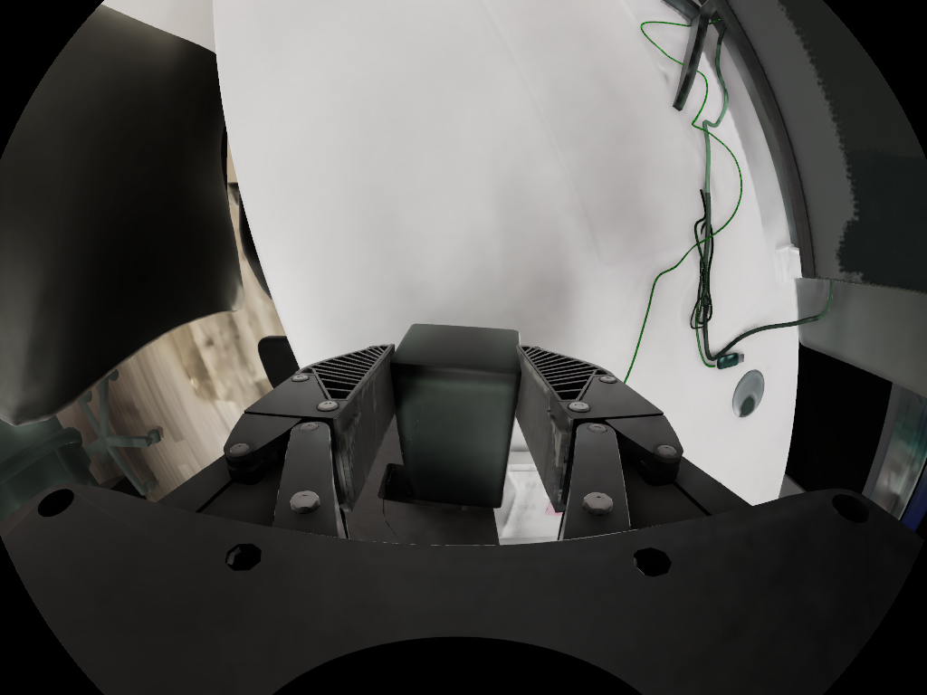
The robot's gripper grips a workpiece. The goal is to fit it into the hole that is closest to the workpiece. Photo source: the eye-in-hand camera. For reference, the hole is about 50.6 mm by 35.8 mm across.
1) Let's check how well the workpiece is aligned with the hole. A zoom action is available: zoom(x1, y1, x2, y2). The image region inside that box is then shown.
zoom(270, 270, 560, 560)
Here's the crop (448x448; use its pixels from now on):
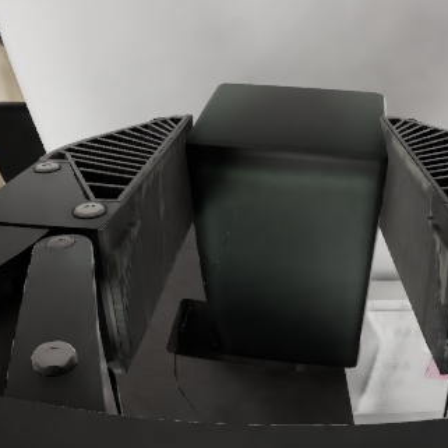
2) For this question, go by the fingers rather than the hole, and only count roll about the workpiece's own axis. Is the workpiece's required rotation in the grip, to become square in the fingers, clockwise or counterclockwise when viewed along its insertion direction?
Counterclockwise
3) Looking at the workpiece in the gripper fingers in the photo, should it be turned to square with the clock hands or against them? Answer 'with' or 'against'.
against
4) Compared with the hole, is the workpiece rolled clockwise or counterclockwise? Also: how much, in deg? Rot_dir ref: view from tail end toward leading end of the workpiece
Clockwise, 7°
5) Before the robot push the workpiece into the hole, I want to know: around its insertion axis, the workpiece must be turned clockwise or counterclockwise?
Counterclockwise
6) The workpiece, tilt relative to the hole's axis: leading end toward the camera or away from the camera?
Away
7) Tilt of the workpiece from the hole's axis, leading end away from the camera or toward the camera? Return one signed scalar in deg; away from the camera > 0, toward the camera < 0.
18
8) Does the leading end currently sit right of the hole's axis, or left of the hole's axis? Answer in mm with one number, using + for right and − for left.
18
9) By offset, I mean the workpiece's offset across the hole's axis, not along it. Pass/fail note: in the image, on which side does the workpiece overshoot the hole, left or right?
Right
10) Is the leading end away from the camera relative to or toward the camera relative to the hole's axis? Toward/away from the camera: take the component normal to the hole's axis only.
Toward
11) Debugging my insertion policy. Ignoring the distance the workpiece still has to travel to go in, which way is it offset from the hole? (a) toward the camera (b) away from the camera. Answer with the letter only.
a
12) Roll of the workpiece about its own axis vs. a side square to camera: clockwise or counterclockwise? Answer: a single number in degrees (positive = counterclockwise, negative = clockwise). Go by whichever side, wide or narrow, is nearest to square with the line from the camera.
-7
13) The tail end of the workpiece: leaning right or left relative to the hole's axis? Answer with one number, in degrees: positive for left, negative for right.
8
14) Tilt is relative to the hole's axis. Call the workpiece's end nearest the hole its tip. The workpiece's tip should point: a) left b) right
a
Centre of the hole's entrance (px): (241, 333)
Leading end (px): (292, 326)
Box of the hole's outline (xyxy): [165, 297, 311, 372]
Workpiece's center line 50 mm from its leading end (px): (293, 224)
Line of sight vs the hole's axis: 53°
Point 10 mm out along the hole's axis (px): (244, 312)
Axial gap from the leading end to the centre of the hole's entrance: 9 mm
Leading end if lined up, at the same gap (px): (244, 313)
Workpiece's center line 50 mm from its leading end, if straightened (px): (318, 200)
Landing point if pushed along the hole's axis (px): (288, 346)
